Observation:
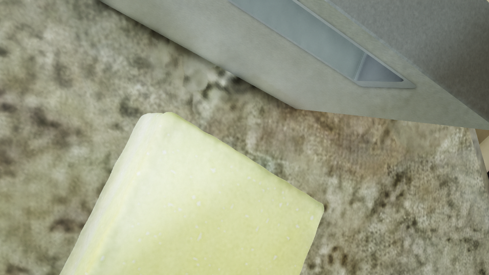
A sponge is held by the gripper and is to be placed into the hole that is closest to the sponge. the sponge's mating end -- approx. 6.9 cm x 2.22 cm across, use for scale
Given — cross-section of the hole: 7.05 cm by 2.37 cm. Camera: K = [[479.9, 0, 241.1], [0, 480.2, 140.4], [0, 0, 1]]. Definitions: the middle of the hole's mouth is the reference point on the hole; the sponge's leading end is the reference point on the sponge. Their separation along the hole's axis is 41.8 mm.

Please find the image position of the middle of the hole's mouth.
(305, 31)
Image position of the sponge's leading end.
(240, 158)
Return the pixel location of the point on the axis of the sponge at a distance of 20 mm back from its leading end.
(215, 214)
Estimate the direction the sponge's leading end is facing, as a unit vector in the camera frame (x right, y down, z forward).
[0.40, -0.89, 0.22]
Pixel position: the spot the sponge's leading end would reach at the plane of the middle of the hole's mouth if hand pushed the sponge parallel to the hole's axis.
(286, 44)
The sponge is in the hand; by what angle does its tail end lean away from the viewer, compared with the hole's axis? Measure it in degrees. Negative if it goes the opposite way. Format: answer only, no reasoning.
-8
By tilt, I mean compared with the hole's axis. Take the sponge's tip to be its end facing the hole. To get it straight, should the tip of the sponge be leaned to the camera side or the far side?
Lean it 8° to the camera side.
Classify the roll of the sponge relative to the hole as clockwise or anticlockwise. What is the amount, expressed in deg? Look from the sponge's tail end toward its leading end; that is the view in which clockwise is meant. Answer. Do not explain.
0 deg
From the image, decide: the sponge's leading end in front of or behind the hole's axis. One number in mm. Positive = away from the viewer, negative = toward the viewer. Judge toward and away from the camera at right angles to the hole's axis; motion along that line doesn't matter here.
+19.4
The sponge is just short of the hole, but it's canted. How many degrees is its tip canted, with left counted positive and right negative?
-2°
